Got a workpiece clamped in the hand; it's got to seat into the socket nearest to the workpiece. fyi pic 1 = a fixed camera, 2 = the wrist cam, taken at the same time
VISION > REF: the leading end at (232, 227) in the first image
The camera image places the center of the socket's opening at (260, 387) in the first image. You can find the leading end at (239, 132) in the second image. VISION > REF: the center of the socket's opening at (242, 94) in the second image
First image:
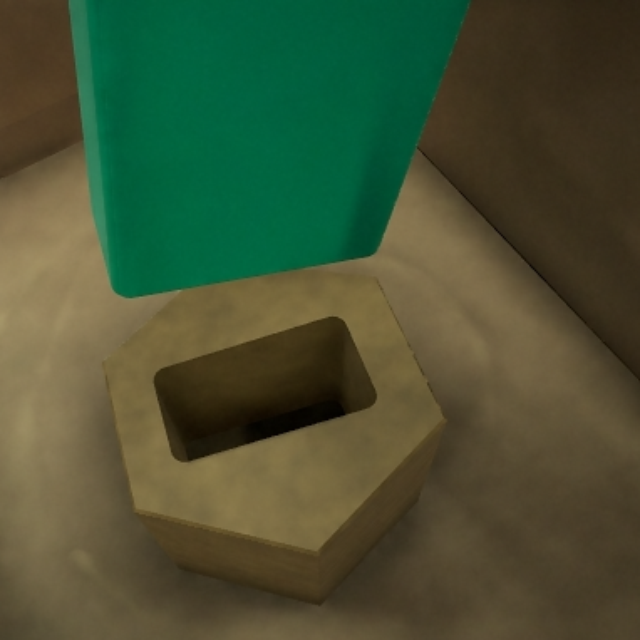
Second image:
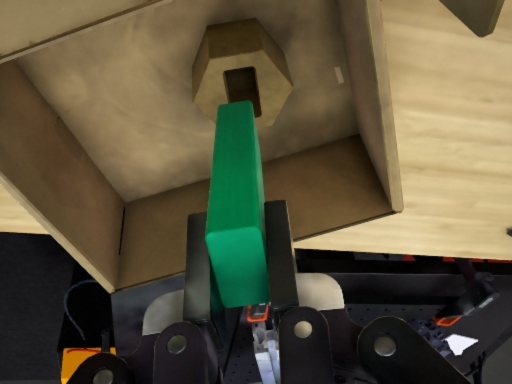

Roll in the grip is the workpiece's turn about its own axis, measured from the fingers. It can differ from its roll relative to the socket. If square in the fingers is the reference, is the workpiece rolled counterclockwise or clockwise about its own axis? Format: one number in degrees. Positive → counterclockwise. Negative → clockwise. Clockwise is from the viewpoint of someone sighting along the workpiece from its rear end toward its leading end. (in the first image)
0
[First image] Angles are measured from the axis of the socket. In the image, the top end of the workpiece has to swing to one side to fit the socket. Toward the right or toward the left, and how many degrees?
Toward the left, 13°
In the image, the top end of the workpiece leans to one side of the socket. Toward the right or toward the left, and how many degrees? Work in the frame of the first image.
Toward the right, 13°
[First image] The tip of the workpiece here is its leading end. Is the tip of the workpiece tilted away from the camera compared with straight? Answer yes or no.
no
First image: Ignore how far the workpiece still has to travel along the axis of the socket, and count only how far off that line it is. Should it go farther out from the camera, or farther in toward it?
Farther in toward the camera, 4 mm.
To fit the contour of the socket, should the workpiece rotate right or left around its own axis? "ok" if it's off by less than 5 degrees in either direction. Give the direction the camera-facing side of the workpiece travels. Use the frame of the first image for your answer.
ok
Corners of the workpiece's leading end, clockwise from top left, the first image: (88, 201), (332, 163), (384, 256), (114, 303)
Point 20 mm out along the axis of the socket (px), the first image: (245, 307)
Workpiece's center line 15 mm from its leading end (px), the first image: (247, 101)
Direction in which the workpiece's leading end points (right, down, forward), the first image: [0.00, 0.54, 0.84]
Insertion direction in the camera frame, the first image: [0.21, 0.45, 0.87]
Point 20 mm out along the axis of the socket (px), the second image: (246, 119)
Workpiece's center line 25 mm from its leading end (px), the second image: (239, 159)
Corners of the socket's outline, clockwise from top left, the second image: (221, 71), (255, 65), (262, 116), (231, 121)
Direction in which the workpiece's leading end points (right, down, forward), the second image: [-0.03, -0.54, 0.84]
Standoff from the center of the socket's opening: 29 mm
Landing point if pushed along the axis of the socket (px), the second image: (234, 95)
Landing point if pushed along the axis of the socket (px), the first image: (256, 363)
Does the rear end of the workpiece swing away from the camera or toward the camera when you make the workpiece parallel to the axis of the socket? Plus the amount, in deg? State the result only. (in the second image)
Away, 13 degrees
